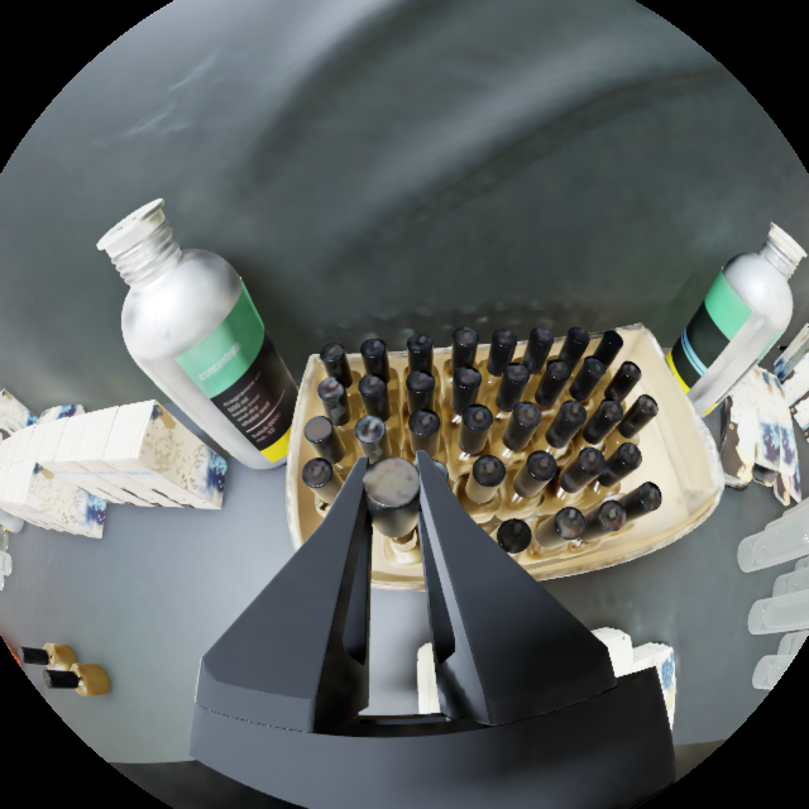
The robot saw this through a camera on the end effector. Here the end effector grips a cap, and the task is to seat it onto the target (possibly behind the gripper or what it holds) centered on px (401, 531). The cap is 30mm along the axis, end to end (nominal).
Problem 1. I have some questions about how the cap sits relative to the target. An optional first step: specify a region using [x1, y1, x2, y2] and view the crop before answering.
[330, 450, 460, 580]
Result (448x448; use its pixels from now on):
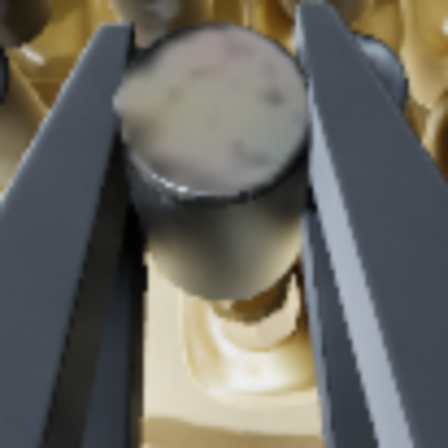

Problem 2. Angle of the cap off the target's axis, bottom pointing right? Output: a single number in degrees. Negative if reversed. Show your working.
Bottom at (223, 229)
20 mm back along its center line: (217, 153)
If it were straight, that would be at (200, 177)
The difference has a component of 16.8 px right
At about 11.92 px/mm, that's 16.8 / 11.92 = 1.4 mm
Its top leans asin(1.4 / 20) = 4° that way, so its bottom points left
=> -4

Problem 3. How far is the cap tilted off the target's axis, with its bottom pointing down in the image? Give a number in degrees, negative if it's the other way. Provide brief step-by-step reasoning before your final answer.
Bottom at (223, 229)
20 mm back along its center line: (217, 153)
If it were straight, that would be at (200, 177)
The difference has a component of 23.6 px up in the image
At about 11.37 px/mm, that's 23.6 / 11.37 = 2.1 mm
Its top leans asin(2.1 / 20) = 6° that way, so its bottom points down in the image
=> 6

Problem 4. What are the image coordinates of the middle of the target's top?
(245, 280)

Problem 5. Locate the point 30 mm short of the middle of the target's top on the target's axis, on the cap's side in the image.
(222, 228)

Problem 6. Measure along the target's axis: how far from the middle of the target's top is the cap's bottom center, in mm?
Can't tell exactly when looking along the axis: probably 25 to 41 mm. A side view would settle it.

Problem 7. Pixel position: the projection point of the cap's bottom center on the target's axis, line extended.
(223, 229)

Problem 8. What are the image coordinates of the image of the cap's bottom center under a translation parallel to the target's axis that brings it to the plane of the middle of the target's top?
(245, 279)

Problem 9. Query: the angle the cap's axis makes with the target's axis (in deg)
7 degrees
